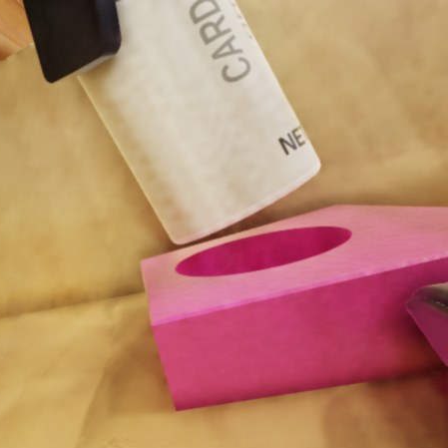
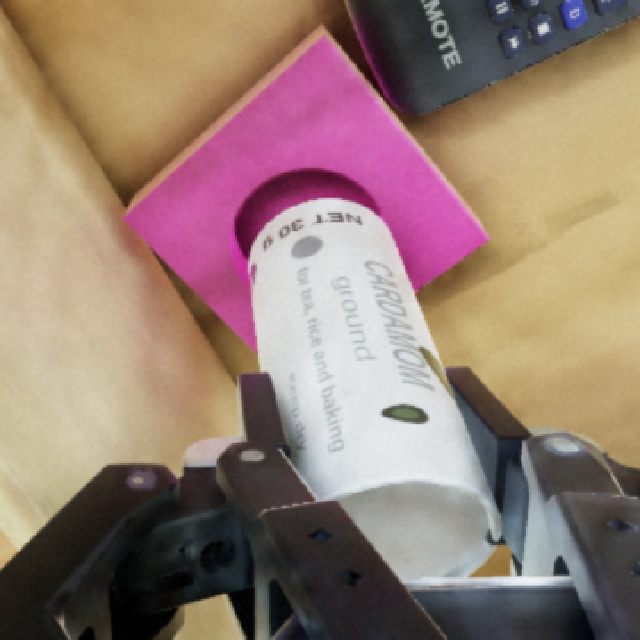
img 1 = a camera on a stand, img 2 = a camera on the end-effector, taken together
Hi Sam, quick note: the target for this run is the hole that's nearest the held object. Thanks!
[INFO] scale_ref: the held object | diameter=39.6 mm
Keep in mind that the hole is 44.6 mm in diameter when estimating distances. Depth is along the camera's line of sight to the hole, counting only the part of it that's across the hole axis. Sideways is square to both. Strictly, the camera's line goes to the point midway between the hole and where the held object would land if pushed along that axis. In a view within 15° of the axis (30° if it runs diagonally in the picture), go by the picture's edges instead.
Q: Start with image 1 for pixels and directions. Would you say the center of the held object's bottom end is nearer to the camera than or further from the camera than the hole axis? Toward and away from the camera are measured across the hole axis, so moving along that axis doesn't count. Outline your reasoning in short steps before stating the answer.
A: Image 1: leading end at [240, 209], hole at [252, 250]
Image 2: leading end at [320, 259], hole at [307, 243]
Let g be the gap along the axis, d the offset away from image 1's camera, and s the offset to the right in image 1
s ≈ -0.8 mm
In image 1 it looks 11.9 mm out along the axis: 0.98 g + 0.22 d = 11.9
In image 2 it looks 3.3 mm across the axis (right is positive): -0.93 d - 0.37 s = 3.3
Solving: g = 12.9 mm, d = -3.2 mm
Final answer: Nearer
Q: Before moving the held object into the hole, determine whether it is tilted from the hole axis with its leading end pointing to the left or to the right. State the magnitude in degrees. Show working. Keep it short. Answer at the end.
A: Leading end at [240, 209]
50 mm back along its center line: [150, 47]
If it were straight, that would be at [197, 15]
The difference has a component of 55.3 px to the left
At about 4.44 px/mm, that's 55.3 / 4.44 = 12.5 mm
Its back end leans asin(12.5 / 50) = 14° that way, so its leading end points to the right
Final answer: Right, 14°
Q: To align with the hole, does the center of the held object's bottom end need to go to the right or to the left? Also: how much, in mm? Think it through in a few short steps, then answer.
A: Leading end at [240, 209], hole at [252, 250]
Gap along the axis ≈ 13.0 mm
Pushed straight in, it lands at [250, 253]
Its miss has a component of 3.2 px to the left
Scale that way ≈ 3.97 px/mm
Offset = 3.2 / 3.97 = 0.8 mm
Final answer: Right, 0.8 mm
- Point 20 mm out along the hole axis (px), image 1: [238, 182]
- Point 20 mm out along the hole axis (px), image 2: [308, 272]
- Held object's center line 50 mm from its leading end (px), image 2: [353, 392]
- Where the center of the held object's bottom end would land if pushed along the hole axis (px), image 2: [318, 241]
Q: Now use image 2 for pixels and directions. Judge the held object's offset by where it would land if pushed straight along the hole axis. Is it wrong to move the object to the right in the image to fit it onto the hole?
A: Yes
